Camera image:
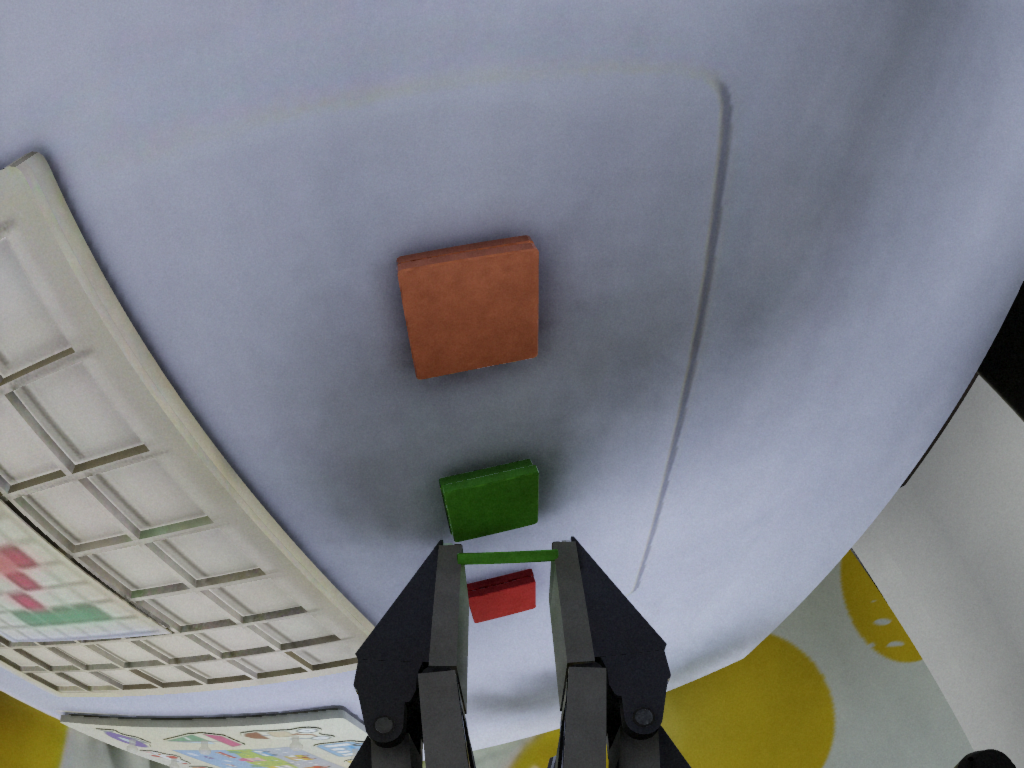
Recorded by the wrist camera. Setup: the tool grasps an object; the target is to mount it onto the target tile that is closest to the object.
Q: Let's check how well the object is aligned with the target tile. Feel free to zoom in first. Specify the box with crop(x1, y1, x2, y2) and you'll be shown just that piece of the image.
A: crop(370, 370, 590, 590)
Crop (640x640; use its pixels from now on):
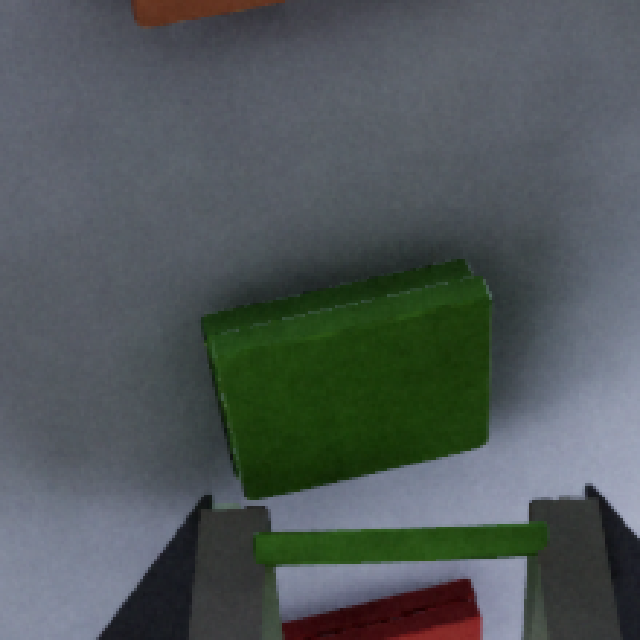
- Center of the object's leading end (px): [397, 530]
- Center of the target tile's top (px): [362, 407]
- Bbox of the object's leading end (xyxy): [252, 521, 549, 535]
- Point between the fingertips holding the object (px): [402, 605]
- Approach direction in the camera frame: [-0.26, -0.65, 0.72]
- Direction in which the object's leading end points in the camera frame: [-0.04, -0.94, 0.33]
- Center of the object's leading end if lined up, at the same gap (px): [391, 501]
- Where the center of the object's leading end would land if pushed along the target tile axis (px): [369, 438]
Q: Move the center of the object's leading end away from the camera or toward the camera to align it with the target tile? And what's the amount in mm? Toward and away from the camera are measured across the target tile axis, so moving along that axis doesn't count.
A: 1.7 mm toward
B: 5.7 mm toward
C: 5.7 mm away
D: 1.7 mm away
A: B
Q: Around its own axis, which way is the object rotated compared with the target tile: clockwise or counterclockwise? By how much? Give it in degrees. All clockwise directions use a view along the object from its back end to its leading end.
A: Counterclockwise, 1°
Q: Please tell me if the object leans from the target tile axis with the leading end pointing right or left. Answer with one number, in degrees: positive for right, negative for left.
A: +15
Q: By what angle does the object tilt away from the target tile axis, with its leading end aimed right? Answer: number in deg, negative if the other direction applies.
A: +15
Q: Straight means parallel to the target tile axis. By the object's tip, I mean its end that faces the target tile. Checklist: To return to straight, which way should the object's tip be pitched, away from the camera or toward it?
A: The tip should be pitched 28° away from the camera.
